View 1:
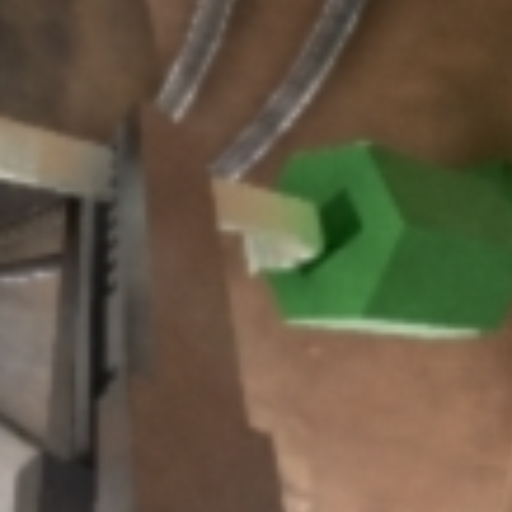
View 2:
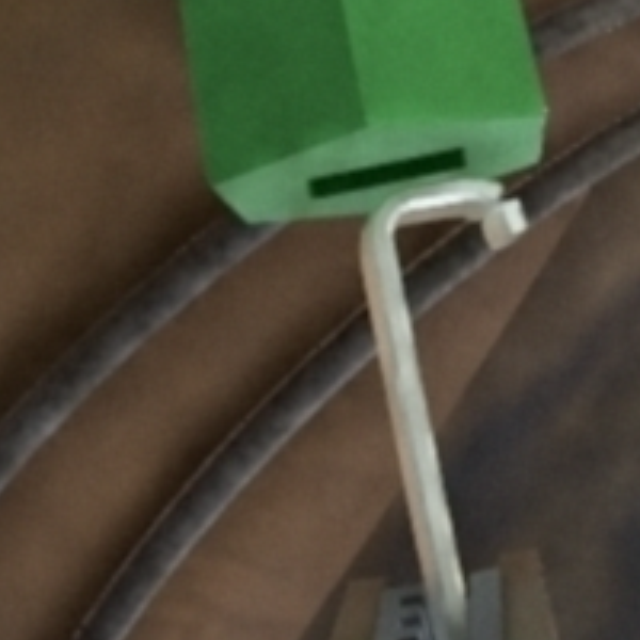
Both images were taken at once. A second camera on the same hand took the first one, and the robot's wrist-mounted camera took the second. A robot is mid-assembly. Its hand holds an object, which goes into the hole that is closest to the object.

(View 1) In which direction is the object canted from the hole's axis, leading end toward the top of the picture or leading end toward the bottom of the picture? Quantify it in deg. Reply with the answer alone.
1° down
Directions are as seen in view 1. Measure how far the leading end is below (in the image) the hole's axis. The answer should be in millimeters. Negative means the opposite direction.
2.4
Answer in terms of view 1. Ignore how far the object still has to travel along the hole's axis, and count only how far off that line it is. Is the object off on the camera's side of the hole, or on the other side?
the other side
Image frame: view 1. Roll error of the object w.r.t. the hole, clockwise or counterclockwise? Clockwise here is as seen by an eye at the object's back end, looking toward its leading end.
clockwise
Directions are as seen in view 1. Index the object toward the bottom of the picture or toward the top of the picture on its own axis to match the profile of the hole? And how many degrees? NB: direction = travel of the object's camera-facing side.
12° up
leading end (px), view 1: (299, 241)
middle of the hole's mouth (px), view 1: (324, 233)
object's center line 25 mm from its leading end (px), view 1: (198, 219)
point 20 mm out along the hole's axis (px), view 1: (246, 216)
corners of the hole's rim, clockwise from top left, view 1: (285, 237), (345, 186), (364, 229), (302, 278)
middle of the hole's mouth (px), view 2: (385, 174)
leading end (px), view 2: (431, 189)
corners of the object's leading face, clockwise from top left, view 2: (374, 189), (500, 168), (483, 189), (365, 209)
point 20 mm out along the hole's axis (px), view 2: (427, 377)
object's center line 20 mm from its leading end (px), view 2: (473, 392)
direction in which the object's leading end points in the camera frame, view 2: [-0.19, -0.93, 0.32]
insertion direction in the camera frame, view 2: [-0.20, -0.92, 0.33]
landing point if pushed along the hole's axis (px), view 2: (426, 166)
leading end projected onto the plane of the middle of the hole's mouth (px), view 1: (307, 243)
